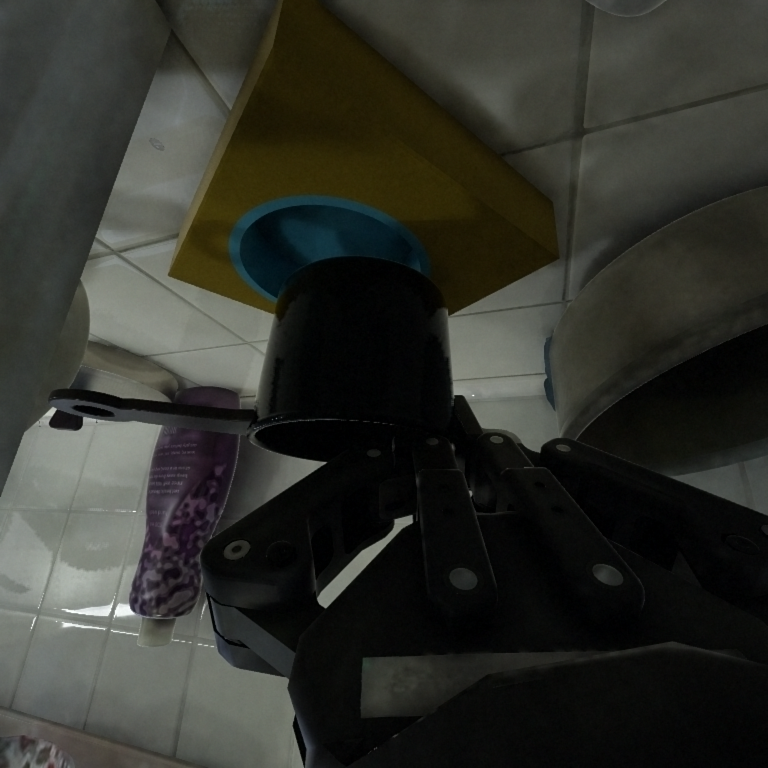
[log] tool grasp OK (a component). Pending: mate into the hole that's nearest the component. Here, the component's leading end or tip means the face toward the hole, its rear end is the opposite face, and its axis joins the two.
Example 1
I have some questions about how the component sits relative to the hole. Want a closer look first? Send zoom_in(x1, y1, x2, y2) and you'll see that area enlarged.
zoom_in(140, 120, 590, 570)
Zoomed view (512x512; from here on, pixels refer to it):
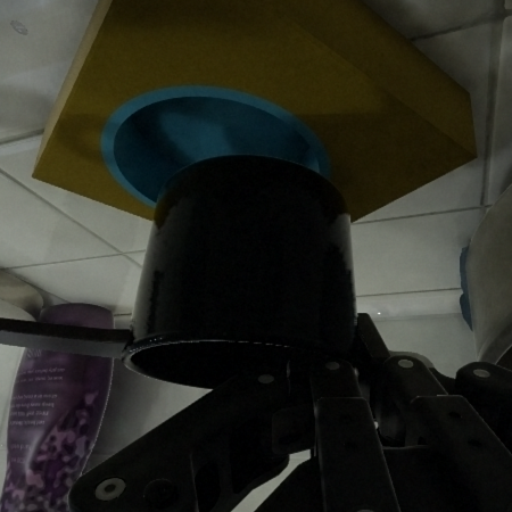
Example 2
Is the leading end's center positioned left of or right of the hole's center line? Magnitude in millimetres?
14.8 mm right
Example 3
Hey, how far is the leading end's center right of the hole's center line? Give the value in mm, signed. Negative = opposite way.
14.8
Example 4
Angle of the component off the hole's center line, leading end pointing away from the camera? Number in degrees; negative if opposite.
1
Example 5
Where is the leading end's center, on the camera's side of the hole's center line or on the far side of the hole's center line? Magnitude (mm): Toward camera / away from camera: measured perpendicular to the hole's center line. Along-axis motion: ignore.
2.7 mm to the far side
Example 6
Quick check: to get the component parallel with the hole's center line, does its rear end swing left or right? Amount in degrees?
0°
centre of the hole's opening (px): (218, 172)
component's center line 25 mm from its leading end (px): (250, 271)
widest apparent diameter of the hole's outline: 208 px
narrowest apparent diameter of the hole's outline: 122 px
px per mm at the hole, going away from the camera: 1.6
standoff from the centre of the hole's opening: 12.9 mm
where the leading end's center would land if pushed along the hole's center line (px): (257, 181)
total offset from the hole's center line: 15.1 mm
